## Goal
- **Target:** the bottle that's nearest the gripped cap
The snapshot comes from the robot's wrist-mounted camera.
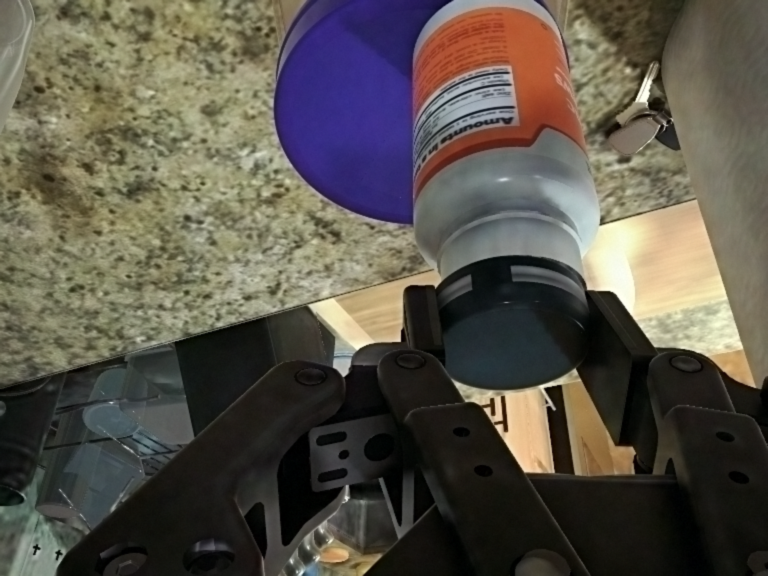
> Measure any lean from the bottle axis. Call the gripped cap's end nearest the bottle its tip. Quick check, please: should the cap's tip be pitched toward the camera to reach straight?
Yes
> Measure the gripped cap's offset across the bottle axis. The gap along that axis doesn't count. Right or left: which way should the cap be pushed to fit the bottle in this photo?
It should be pushed to the right.
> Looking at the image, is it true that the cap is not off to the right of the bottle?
Yes
